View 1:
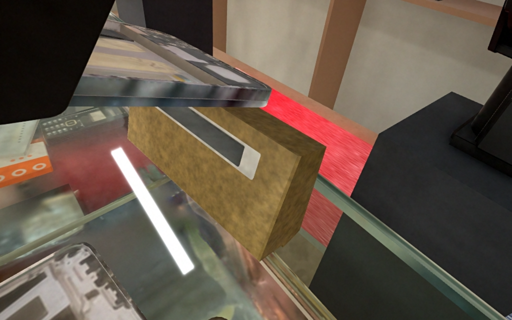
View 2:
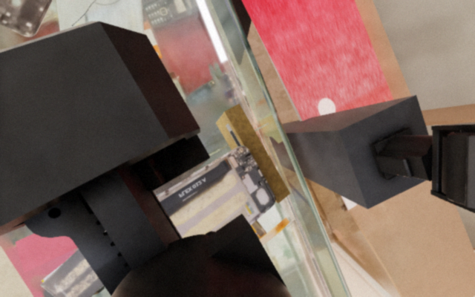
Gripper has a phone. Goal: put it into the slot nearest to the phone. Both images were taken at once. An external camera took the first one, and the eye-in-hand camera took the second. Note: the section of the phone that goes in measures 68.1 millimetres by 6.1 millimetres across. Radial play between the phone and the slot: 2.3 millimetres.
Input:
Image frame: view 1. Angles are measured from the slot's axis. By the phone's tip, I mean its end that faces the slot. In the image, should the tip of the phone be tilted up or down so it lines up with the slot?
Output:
up

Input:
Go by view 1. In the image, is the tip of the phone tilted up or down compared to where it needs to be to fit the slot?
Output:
down

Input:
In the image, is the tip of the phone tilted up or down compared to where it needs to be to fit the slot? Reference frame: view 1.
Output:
down

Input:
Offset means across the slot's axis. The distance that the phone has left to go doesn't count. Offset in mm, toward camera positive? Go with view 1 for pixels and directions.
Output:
27 mm

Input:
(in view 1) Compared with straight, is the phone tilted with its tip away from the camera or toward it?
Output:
It's tilted with its tip away from the camera.

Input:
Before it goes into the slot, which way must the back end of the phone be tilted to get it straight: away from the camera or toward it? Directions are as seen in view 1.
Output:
The back end must be tilted 2° away from the camera.

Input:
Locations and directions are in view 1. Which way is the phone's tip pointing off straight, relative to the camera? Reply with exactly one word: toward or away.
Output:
away

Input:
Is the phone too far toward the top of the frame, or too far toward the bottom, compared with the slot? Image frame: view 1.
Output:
Too far toward the top

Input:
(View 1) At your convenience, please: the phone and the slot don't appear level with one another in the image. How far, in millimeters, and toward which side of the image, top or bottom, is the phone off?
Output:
Toward the top, 22 mm
